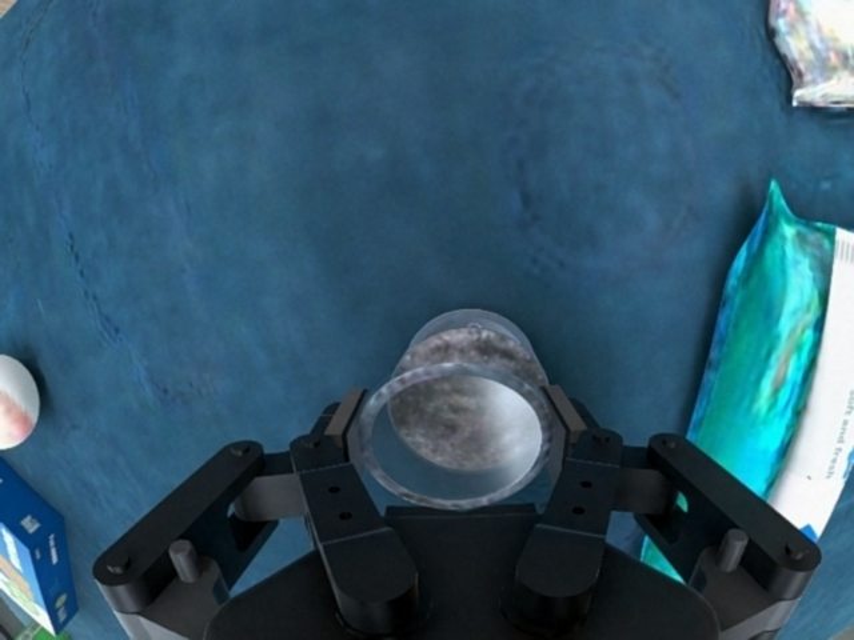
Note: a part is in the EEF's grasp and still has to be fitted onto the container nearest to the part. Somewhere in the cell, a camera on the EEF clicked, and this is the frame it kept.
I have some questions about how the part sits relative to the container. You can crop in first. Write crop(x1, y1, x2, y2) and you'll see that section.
crop(320, 310, 610, 600)
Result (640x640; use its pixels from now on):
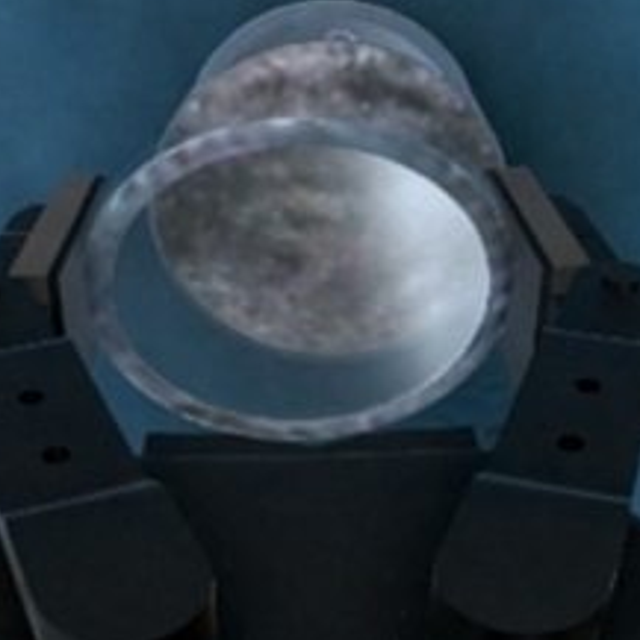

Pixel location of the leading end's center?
(298, 275)

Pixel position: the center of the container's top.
(328, 210)

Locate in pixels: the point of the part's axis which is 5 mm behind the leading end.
(298, 298)

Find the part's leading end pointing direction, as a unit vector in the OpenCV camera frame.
[0.04, -0.44, 0.90]

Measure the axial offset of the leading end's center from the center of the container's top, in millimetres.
19 mm

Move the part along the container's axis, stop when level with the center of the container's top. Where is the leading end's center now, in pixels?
(304, 215)

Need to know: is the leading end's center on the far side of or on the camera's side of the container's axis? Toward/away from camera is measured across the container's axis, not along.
far side

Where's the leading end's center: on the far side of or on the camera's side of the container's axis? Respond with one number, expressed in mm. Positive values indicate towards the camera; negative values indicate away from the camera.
-1

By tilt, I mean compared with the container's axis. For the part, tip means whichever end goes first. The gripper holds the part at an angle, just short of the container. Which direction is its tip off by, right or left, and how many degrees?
Left, 4 degrees

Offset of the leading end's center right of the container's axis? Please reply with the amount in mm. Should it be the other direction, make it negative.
-4

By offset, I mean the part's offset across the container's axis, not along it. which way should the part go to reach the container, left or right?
right

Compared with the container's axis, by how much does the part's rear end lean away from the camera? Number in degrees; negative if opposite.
10

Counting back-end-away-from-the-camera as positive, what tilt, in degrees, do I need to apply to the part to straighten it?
-10 degrees
